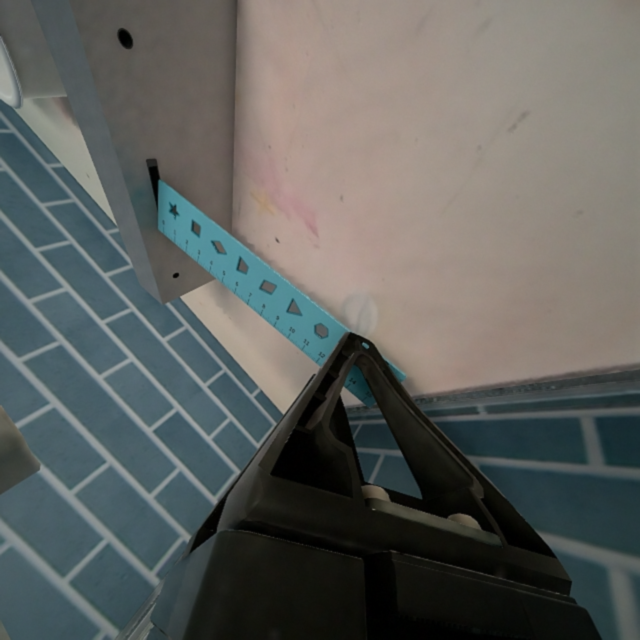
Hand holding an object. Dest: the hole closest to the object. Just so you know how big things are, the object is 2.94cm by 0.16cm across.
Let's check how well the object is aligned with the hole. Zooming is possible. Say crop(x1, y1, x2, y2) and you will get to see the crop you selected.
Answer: crop(70, 80, 310, 320)
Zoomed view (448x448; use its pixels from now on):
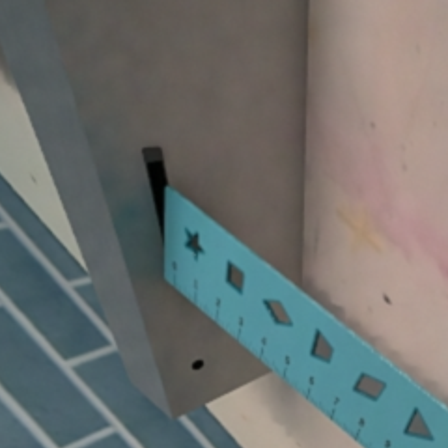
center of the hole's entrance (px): (166, 218)
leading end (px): (166, 234)
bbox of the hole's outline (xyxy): [146, 160, 183, 268]
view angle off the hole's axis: 39 deg
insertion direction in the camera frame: [-0.77, -0.61, 0.17]
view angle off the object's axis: 41 deg
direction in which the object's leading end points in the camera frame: [-0.77, -0.62, 0.15]
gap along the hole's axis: 1.5 mm
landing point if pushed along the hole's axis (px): (163, 232)
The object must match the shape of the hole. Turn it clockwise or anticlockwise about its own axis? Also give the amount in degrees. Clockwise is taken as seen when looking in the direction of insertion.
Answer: anticlockwise, 12 deg
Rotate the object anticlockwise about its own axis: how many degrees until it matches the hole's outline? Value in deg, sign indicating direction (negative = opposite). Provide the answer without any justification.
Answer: 12
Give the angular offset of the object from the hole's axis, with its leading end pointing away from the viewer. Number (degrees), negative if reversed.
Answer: -1
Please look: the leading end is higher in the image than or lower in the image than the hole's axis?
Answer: lower
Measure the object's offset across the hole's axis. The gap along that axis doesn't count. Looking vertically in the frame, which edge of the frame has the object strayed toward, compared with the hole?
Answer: The bottom edge
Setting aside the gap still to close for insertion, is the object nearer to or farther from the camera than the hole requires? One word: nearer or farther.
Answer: farther
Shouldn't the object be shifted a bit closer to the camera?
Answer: Yes
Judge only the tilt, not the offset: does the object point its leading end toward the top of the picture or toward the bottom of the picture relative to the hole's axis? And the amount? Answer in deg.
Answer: up, 1 deg
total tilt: 1 deg
